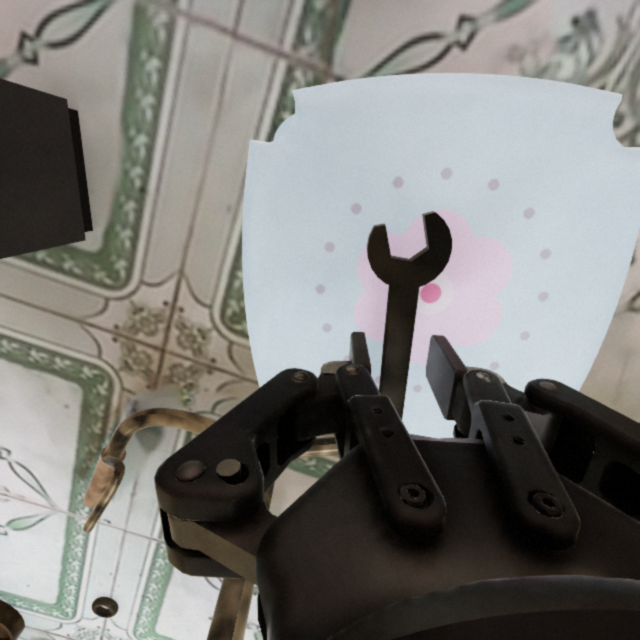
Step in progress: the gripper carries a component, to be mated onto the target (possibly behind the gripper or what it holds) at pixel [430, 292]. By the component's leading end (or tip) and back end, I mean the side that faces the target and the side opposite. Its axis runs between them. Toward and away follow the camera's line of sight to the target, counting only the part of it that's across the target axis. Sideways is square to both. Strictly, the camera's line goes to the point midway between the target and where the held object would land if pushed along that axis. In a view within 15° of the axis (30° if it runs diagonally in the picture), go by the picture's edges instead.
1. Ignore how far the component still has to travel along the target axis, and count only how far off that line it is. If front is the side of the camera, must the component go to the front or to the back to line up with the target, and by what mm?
To the front, 9.4 mm.
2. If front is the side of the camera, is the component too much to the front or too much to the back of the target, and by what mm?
Too much to the back, 9.4 mm.
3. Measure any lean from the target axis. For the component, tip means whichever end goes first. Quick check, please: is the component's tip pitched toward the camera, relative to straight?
Yes
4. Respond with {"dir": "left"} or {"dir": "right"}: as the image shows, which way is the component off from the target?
{"dir": "left"}
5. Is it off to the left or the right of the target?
left
